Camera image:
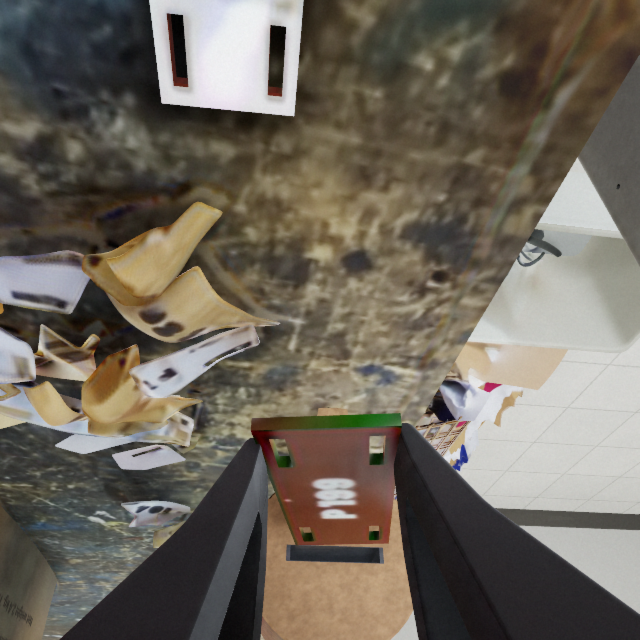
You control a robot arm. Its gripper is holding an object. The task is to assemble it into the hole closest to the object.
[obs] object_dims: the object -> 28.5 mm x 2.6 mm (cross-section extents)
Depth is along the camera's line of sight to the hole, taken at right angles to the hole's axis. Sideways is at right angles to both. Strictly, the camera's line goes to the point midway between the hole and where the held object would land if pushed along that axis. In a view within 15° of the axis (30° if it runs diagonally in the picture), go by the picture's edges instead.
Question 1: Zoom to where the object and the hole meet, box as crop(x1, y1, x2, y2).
crop(220, 260, 550, 590)
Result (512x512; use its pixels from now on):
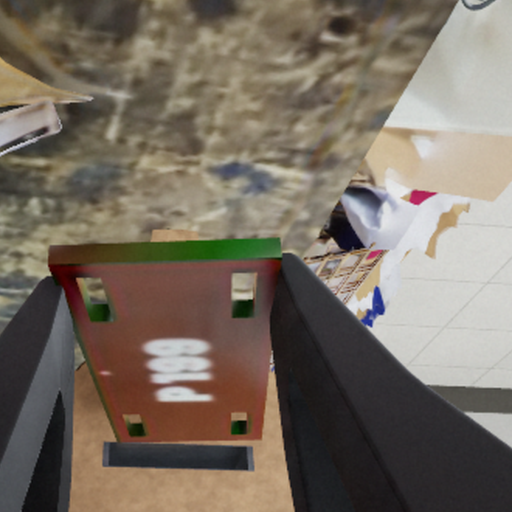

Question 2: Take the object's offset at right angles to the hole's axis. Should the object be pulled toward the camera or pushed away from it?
pushed

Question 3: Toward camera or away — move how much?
2.5 mm away from the camera.

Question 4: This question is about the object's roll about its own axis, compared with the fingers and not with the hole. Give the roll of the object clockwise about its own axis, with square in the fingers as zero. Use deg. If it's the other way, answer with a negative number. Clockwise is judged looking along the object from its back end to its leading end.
+2

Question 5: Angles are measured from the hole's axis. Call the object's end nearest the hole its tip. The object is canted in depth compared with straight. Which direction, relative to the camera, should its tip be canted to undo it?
Toward the camera

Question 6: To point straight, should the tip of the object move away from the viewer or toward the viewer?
toward

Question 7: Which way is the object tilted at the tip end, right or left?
Right

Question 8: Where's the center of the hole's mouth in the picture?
(178, 456)

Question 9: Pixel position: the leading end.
(189, 434)

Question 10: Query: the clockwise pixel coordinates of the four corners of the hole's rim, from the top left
(109, 442), (246, 446), (248, 470), (108, 465)

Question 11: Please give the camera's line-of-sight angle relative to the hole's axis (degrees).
18°

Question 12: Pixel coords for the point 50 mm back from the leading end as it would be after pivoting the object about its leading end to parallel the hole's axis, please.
(228, 326)

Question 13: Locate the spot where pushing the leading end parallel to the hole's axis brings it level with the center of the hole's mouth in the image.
(176, 468)

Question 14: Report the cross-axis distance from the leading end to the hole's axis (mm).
2.5 mm
